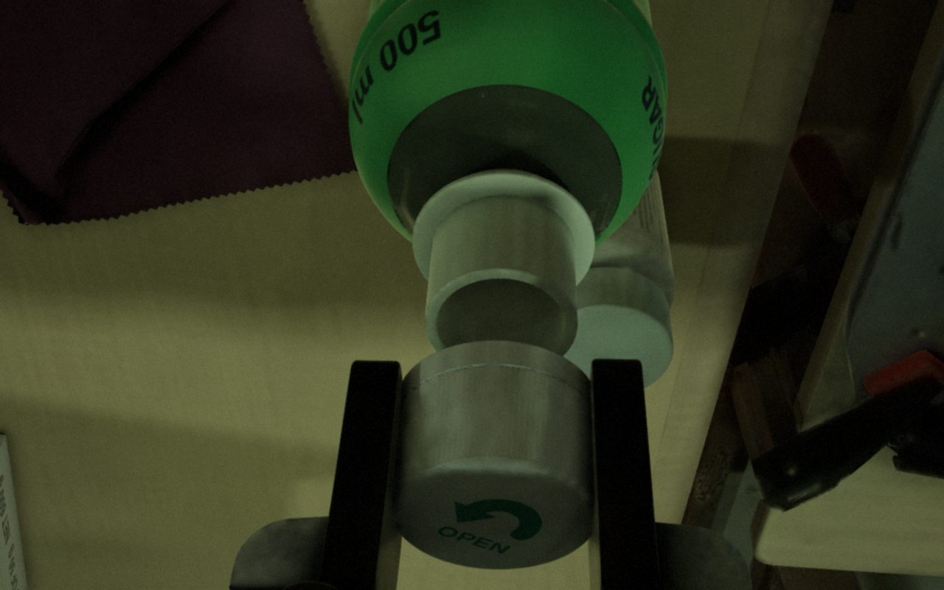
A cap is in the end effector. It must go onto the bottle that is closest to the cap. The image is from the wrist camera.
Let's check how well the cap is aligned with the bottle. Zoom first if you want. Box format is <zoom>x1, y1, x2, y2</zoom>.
<zoom>270, 150, 710, 590</zoom>
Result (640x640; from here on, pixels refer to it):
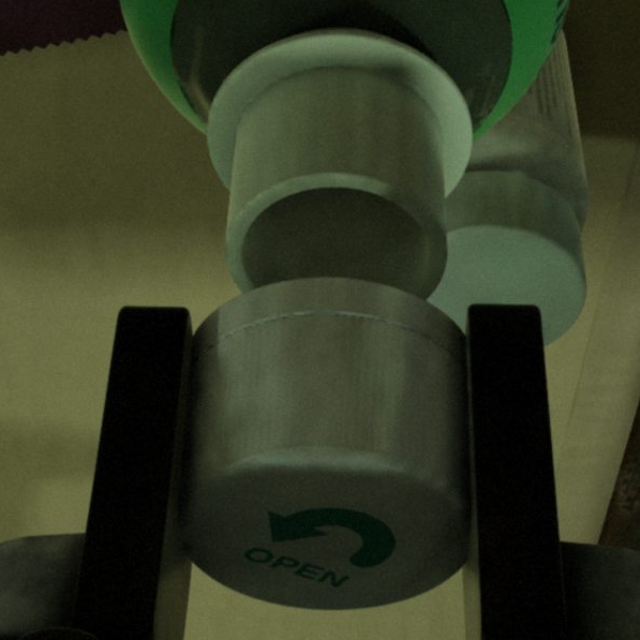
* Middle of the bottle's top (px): (335, 258)
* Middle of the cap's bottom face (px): (330, 368)
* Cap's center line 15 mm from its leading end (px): (327, 489)
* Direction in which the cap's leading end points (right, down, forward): [0.04, -0.73, 0.68]
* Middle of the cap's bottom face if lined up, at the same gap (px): (332, 358)
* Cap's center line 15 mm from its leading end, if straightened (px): (326, 483)
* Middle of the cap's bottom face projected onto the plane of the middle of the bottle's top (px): (333, 268)
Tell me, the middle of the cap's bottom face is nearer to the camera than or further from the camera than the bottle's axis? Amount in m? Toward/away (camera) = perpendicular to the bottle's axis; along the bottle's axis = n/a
0.0017 m further
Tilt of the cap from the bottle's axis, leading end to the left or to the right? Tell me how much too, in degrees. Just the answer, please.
0 deg
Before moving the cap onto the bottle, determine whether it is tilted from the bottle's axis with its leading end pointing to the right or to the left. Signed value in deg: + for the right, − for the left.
0
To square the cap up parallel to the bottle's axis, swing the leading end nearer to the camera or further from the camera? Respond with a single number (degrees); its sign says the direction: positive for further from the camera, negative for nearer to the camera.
+4
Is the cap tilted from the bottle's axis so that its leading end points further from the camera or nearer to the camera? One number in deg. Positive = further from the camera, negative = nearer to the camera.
-4
